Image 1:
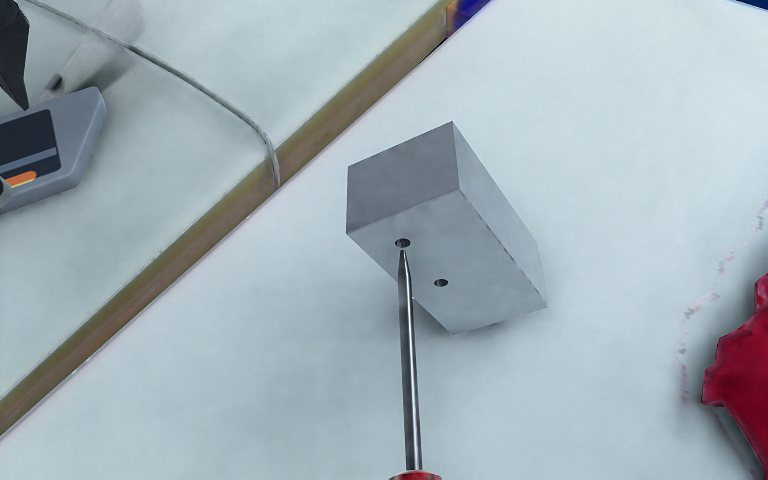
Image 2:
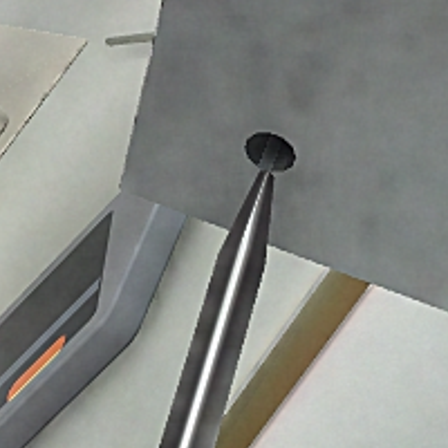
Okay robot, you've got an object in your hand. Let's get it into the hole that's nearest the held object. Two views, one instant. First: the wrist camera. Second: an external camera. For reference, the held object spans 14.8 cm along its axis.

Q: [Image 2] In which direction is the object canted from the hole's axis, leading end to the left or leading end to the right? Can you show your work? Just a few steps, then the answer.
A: Leading end at (265, 177)
30 mm back along its center line: (194, 420)
If it were straight, that would be at (176, 411)
The difference has a component of 19.5 px to the right
At about 11.3 px/mm, that's 19.5 / 11.3 = 1.7 mm
Its rear end leans asin(1.7 / 30) = 3° that way, so its leading end points to the left
Answer: Left

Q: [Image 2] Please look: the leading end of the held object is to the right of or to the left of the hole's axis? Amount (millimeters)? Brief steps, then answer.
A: Leading end at (265, 177), hole at (270, 152)
Gap along the axis ≈ 3.1 mm
Pushed straight in, it lands at (273, 156)
Its miss has a component of 4.7 px to the right
Scale that way ≈ 9.83 px/mm
Offset = 4.7 / 9.83 = 0.5 mm
Answer: Right, 0.5 mm

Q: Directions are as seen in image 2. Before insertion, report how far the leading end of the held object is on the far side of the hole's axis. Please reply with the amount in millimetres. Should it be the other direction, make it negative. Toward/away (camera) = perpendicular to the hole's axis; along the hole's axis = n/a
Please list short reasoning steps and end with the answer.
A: Image 2: leading end at (265, 177), hole at (270, 152)
Image 1: leading end at (402, 251), hole at (402, 243)
Let g be the gap along the axis, d the offset away from image 2's camera, and s the offset to the right in image 2
s ≈ 0.5 mm
In image 2 it looks 2.5 mm out along the axis: 0.72 g + 0.69 d = 2.5
In image 1 it looks -0.1 mm across the axis (right is positive): -0.89 d + 0.46 s = -0.1
Solving: g = 3.1 mm, d = 0.4 mm
Answer: 0.4

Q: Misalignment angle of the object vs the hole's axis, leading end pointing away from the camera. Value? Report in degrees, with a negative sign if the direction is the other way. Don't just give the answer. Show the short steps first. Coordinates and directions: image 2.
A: If it were straight, the object would be seen about 47° from end-on
It's seen about 48° from end-on
Its rear end leans 48 - 47 = 1° further from the camera, so its leading end points nearer to the camera
Answer: -1
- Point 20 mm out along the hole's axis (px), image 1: (404, 291)
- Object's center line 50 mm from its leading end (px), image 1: (410, 390)
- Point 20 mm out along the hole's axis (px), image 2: (214, 298)
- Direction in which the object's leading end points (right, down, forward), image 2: [0.20, -0.79, 0.57]
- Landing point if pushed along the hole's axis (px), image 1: (402, 244)

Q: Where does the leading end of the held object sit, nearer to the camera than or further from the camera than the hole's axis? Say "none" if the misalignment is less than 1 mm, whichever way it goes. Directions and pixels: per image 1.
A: none
